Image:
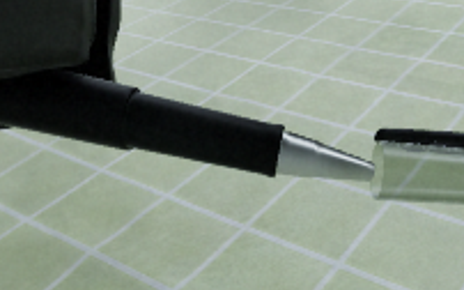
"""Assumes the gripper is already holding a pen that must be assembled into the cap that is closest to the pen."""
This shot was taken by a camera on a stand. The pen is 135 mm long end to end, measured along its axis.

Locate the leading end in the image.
[373, 172]
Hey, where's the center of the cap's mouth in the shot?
[376, 170]
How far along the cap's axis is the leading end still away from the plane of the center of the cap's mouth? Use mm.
0.5 mm
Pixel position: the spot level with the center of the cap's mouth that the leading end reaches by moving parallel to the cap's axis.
[376, 172]
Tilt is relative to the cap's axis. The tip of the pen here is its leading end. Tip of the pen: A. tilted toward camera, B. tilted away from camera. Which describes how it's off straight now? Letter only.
A
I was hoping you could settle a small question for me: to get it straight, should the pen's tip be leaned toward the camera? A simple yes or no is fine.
No
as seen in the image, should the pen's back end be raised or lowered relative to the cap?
it should be lowered.
